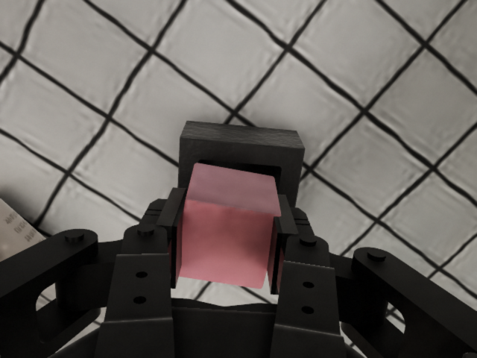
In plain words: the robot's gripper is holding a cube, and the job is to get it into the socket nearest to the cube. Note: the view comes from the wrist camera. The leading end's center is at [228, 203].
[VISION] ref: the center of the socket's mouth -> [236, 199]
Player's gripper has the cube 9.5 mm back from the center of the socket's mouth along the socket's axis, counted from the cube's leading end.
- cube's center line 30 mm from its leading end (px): [225, 243]
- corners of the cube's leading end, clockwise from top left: [194, 161], [274, 175], [258, 241], [183, 228]
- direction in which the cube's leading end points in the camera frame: [0.00, -0.42, 0.91]
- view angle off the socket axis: 26°
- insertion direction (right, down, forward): [-0.01, -0.39, 0.92]
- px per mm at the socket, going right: 2.3
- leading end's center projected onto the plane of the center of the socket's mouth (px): [228, 193]
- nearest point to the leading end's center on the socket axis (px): [236, 209]

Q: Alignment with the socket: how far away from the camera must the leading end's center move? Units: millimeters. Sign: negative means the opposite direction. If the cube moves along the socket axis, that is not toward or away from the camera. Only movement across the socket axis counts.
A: 3

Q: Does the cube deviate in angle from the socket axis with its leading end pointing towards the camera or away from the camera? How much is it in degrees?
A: towards, 2°

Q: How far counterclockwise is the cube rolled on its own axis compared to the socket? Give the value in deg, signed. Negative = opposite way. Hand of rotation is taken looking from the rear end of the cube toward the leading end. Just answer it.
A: -5

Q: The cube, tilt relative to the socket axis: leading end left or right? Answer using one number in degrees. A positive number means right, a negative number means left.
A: 0

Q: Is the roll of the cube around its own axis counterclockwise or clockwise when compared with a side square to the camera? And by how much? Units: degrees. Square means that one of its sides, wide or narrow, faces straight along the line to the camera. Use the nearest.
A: clockwise, 8°

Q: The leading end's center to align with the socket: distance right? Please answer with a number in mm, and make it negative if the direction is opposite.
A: 4

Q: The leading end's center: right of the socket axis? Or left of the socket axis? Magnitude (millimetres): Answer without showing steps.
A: left, 4 mm
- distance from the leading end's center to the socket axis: 5 mm
